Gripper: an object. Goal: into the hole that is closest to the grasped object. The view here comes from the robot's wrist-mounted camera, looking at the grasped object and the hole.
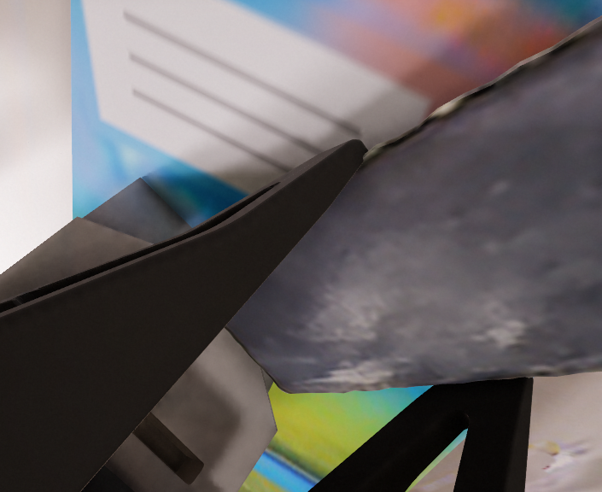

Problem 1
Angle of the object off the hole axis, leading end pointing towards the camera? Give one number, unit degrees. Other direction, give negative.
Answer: +6
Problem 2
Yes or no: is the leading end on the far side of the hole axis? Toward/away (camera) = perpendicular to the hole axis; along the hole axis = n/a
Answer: yes
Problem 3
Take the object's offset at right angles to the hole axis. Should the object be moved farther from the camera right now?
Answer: No
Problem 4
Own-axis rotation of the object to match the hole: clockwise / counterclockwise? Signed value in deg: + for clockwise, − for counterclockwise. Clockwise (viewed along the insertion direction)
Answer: +1
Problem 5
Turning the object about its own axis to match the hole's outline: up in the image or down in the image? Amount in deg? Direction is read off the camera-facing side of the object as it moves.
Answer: up, 1°
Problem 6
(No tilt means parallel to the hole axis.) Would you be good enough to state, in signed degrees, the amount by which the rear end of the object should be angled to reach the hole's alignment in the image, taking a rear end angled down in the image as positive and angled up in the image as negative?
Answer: +8°
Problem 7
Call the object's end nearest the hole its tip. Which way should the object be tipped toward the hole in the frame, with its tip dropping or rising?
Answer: rising
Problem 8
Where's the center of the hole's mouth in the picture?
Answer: (122, 403)
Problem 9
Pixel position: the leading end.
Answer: (231, 334)
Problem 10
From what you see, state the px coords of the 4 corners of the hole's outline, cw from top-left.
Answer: (24, 331), (48, 311), (205, 465), (189, 487)
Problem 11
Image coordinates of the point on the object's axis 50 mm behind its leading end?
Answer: (367, 294)
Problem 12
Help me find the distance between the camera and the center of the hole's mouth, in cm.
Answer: 12.6 cm
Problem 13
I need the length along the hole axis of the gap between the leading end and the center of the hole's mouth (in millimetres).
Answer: 1.1 mm
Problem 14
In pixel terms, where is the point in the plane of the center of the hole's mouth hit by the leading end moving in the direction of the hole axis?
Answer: (229, 334)
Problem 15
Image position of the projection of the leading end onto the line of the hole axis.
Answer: (123, 403)
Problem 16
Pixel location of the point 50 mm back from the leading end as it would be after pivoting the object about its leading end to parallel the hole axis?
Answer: (351, 325)
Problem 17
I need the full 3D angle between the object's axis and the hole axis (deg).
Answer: 10°
